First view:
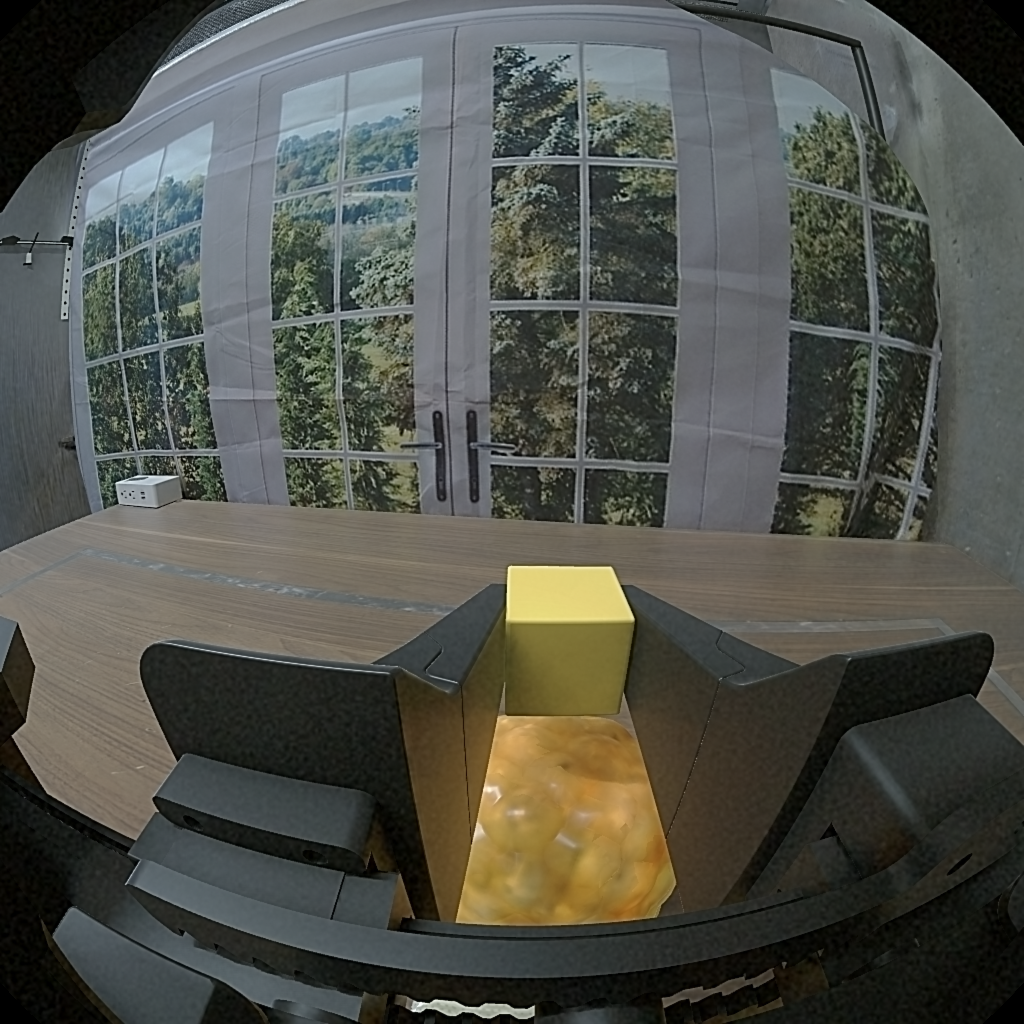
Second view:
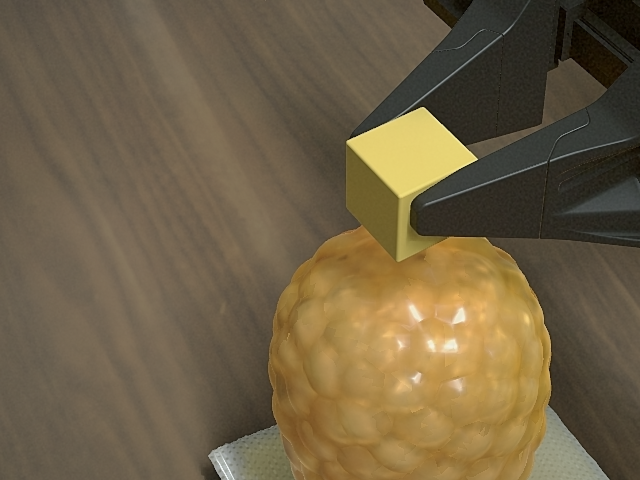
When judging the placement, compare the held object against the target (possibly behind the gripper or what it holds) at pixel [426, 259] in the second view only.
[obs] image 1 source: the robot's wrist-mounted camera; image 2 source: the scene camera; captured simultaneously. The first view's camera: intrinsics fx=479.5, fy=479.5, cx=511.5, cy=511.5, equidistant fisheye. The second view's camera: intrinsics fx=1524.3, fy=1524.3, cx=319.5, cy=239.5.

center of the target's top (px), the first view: (558, 767)
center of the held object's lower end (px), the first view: (558, 682)
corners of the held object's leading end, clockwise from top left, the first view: (506, 652), (602, 652), (619, 715), (504, 717)
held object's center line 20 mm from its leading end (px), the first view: (564, 609)
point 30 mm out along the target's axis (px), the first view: (566, 672)
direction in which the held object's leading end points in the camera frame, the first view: [-0.01, 0.95, 0.31]
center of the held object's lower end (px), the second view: (408, 217)
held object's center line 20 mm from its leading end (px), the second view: (411, 162)
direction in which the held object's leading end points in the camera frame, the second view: [0.01, 0.69, 0.73]
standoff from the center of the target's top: 22.2 mm
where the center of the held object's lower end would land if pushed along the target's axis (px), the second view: (407, 271)
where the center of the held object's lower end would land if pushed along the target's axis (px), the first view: (554, 748)

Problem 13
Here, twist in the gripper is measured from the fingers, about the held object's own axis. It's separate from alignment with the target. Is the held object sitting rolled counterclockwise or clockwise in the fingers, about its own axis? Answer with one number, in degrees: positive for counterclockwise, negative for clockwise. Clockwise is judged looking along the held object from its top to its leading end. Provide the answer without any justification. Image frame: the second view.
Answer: 1

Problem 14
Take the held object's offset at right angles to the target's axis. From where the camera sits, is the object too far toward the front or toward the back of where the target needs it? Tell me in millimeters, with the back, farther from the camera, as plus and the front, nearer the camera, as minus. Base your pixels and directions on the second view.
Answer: -4.7 mm

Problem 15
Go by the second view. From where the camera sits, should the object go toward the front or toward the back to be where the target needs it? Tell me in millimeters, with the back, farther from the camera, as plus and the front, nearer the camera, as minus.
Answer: +4.7 mm

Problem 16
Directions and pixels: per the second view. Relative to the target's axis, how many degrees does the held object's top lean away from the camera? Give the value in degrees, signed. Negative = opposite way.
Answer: 1

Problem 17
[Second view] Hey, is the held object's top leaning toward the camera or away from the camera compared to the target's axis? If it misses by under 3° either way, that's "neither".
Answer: neither

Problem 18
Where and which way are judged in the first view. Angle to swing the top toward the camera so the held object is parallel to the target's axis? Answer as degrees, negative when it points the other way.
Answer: -1
